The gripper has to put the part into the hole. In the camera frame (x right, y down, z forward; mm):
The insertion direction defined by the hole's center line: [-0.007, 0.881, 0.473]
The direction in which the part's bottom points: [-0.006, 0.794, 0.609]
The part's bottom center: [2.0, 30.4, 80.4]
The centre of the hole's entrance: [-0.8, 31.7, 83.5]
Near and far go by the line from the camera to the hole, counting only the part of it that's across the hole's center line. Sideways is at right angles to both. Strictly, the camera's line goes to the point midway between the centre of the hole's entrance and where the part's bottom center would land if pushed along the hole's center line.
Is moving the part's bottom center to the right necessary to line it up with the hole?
no
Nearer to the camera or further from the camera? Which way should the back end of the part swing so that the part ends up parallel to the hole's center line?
further
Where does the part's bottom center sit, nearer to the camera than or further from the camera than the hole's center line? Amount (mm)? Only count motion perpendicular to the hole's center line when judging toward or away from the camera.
2.0 mm nearer
